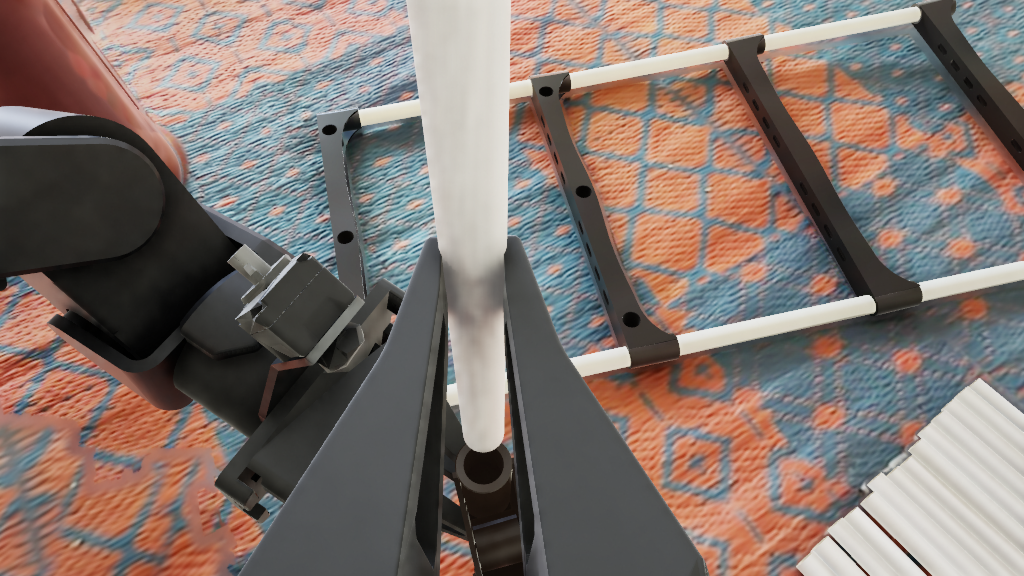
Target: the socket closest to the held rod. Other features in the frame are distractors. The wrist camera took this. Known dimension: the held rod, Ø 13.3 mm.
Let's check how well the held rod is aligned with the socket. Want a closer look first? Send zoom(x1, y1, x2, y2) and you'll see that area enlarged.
zoom(420, 360, 580, 520)
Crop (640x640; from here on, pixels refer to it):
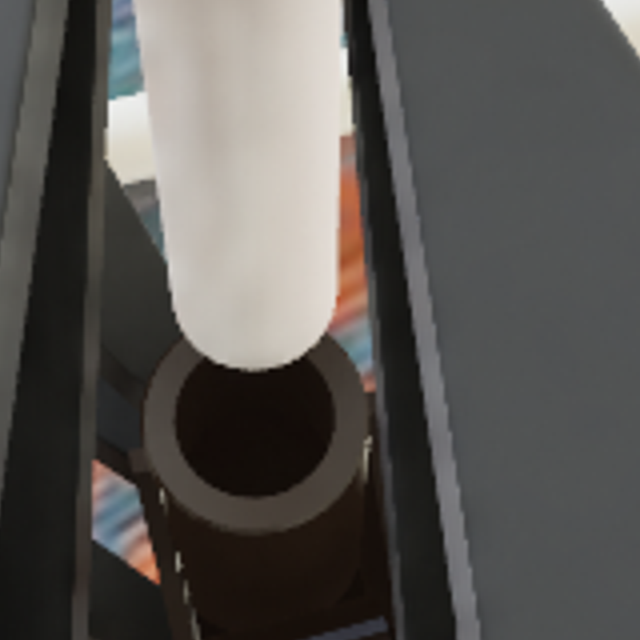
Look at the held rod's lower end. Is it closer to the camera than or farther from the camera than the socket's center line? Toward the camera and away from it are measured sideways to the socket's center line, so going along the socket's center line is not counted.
farther
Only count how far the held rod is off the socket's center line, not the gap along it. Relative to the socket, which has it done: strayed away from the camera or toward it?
away
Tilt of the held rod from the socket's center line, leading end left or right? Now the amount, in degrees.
0°
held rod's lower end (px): (254, 289)
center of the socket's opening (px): (254, 418)
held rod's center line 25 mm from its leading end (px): (247, 172)
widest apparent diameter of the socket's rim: 162 px
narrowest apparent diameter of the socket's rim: 156 px
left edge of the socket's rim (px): (173, 425)
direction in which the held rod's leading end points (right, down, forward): [-0.01, 0.52, 0.85]
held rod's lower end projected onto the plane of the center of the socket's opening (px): (258, 345)
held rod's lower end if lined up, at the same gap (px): (250, 365)
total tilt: 1°
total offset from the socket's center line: 6 mm
